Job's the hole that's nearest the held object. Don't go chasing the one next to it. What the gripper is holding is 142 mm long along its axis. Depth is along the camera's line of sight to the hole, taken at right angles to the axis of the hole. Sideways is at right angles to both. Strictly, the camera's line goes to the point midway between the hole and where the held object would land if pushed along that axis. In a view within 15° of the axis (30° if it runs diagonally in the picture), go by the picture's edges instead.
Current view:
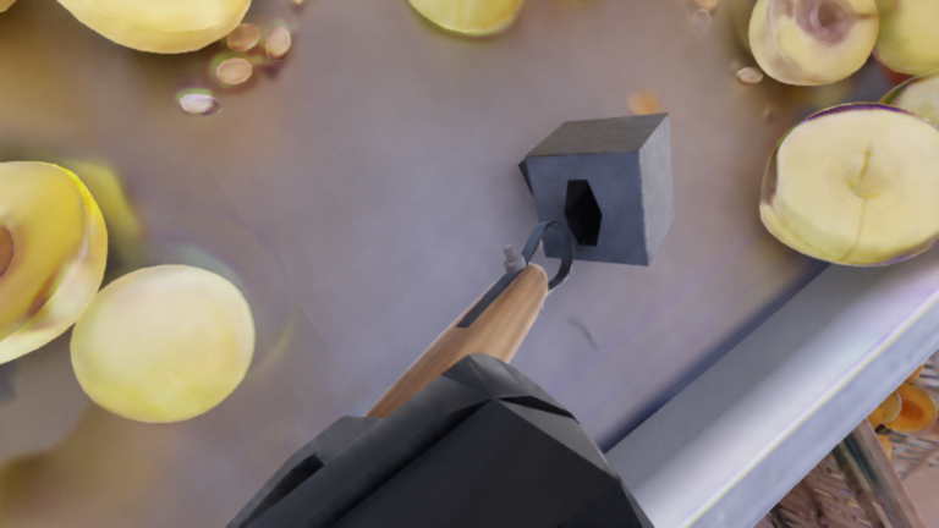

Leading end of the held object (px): x=565, y=235
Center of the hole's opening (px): x=582, y=213
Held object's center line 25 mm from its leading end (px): x=532, y=277
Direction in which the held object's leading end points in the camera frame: [0.52, -0.53, 0.66]
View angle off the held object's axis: 39 degrees
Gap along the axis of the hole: 3 mm
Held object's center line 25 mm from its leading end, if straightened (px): x=531, y=277
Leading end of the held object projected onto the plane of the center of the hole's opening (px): x=569, y=230
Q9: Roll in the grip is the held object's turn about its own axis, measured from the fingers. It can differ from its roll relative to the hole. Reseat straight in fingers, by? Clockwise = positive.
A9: -13°
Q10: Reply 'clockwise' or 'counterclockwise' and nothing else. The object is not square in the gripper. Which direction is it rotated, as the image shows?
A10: clockwise
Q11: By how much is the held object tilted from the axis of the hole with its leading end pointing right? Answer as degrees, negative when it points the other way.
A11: 0
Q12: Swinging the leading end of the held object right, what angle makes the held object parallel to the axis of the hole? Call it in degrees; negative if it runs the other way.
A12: 0
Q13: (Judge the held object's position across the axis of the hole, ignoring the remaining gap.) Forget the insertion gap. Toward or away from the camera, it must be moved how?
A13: Toward the camera
